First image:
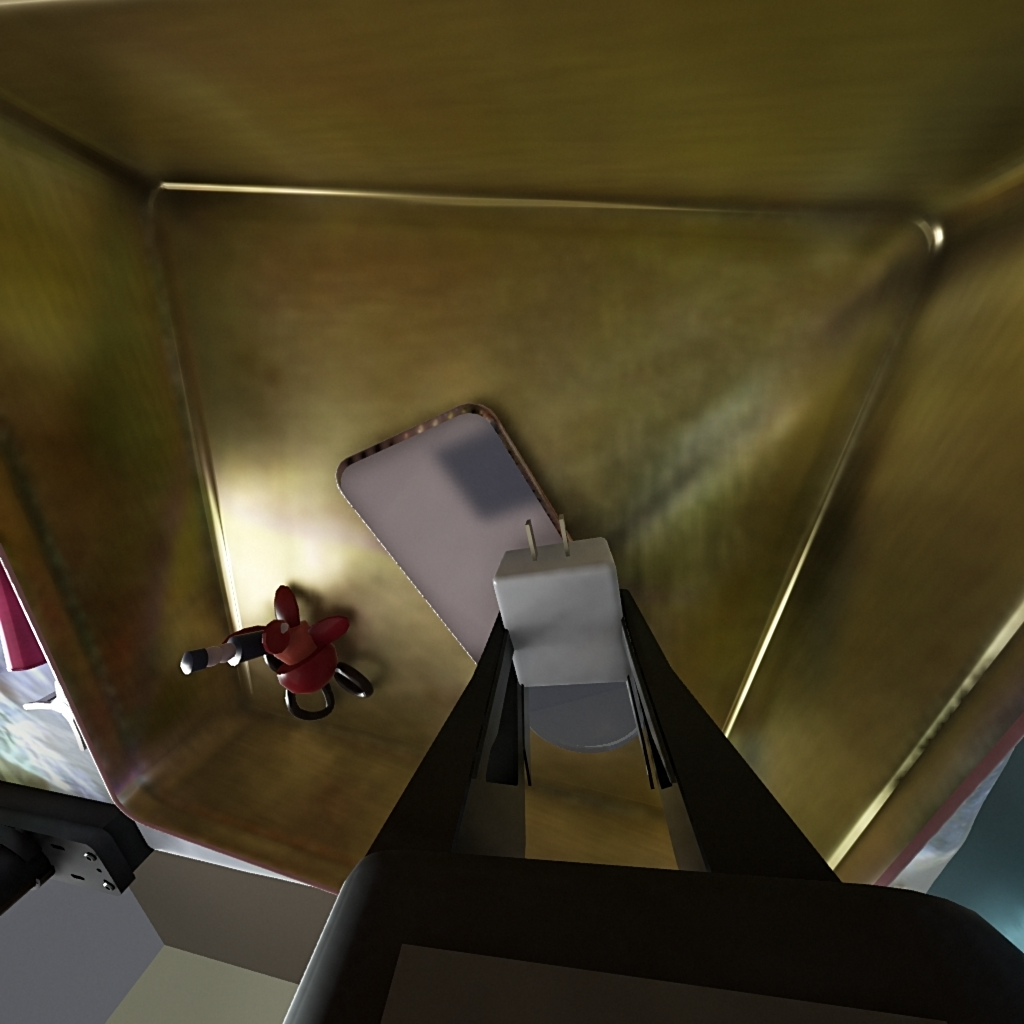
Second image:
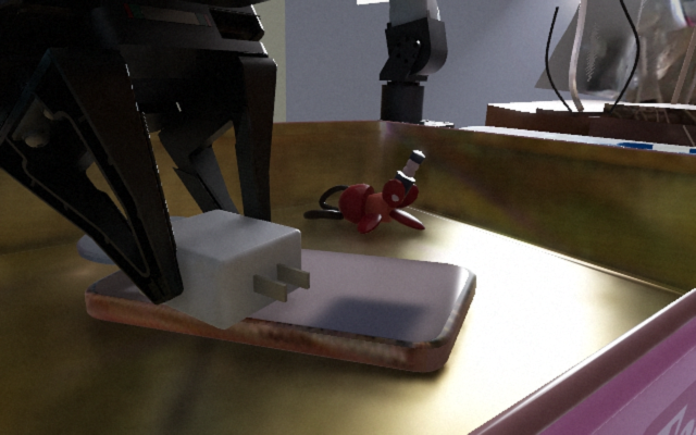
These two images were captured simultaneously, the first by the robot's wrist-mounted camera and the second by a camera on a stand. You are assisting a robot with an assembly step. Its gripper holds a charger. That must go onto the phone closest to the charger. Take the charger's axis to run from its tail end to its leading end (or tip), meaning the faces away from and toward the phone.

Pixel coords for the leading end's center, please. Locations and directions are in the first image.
(562, 594)
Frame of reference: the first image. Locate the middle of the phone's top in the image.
(490, 577)
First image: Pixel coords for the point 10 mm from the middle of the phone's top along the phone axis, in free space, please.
(484, 589)
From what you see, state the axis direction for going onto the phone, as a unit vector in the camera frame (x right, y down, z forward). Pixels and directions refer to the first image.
[0.16, -0.29, 0.94]
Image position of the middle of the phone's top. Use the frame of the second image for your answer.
(293, 277)
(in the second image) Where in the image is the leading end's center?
(222, 291)
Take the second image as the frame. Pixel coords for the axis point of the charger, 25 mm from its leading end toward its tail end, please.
(217, 230)
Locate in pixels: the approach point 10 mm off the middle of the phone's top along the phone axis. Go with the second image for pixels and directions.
(293, 255)
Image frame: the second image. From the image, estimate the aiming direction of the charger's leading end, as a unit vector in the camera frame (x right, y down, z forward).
[-0.02, 0.95, 0.30]
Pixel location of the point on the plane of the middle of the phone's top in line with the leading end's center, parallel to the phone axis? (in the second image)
(222, 296)
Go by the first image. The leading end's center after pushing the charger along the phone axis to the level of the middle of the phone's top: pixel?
(562, 591)
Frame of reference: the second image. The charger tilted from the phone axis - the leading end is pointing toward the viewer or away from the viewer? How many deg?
0 degrees
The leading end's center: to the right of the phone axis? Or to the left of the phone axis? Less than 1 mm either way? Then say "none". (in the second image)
left
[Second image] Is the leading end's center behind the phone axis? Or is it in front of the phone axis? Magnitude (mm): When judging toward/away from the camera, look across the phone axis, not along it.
in front, 14.2 mm
